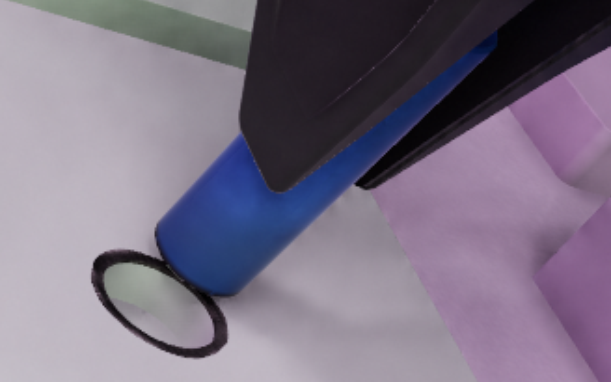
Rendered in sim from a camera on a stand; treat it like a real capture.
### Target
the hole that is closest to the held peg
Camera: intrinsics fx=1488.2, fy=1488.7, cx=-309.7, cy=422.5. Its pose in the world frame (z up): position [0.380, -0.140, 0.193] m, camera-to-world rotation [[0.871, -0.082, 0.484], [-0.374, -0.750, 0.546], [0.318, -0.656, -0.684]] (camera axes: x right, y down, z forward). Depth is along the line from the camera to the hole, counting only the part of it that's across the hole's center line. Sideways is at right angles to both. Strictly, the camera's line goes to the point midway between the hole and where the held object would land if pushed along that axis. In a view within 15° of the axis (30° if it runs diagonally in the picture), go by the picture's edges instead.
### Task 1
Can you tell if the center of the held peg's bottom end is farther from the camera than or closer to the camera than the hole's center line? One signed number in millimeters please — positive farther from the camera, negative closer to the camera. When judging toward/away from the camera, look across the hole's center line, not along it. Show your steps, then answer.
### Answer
Bottom at [198, 256], hole at [160, 302]
Gap along the axis ≈ 2.4 mm
Pushed straight in, it lands at [190, 268]
Its miss has a component of 45.4 px farther from the camera
Scale that way ≈ 3.46 px/mm
Offset = 45.4 / 3.46 = 13.1 mm
Answer: 13.1
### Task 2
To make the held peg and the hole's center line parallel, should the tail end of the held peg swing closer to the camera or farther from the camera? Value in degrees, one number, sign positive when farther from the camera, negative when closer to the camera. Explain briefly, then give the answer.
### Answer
If it were straight, the held peg would be seen about 62° from end-on
It's seen about 57° from end-on
Its tail end leans 62 - 57 = 5° closer to the camera, so its bottom points farther from the camera
Answer: 5
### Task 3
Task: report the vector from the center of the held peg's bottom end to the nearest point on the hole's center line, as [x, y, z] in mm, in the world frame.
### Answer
[-11.3, -6.7, 0.0]
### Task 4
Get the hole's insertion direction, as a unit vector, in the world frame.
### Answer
[0.00, 0.00, -1.00]
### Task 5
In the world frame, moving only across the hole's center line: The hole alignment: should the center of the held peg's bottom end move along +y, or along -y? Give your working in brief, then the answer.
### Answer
Move right ≈ -0.4 mm, along [0.54, -0.84, 0.00]
Move farther from the camera ≈ -13.1 mm, along [0.84, 0.54, 0.00]
y: -0.4 × -0.84 + -13.1 × 0.54 = -6.7 mm
Answer: -y
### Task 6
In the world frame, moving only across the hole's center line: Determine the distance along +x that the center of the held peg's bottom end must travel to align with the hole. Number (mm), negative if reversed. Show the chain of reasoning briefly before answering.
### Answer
Move right ≈ -0.4 mm, along [0.54, -0.84, 0.00]
Move farther from the camera ≈ -13.1 mm, along [0.84, 0.54, 0.00]
x: -0.4 × 0.54 + -13.1 × 0.84 = -11.2 mm
Answer: -11.2
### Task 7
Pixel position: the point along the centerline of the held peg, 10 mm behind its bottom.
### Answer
[241, 213]
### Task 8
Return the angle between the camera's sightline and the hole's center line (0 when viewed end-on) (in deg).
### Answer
60
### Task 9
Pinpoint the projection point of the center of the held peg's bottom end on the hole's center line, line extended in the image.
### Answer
[169, 291]
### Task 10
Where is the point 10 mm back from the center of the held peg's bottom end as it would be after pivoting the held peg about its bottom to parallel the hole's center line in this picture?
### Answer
[237, 206]
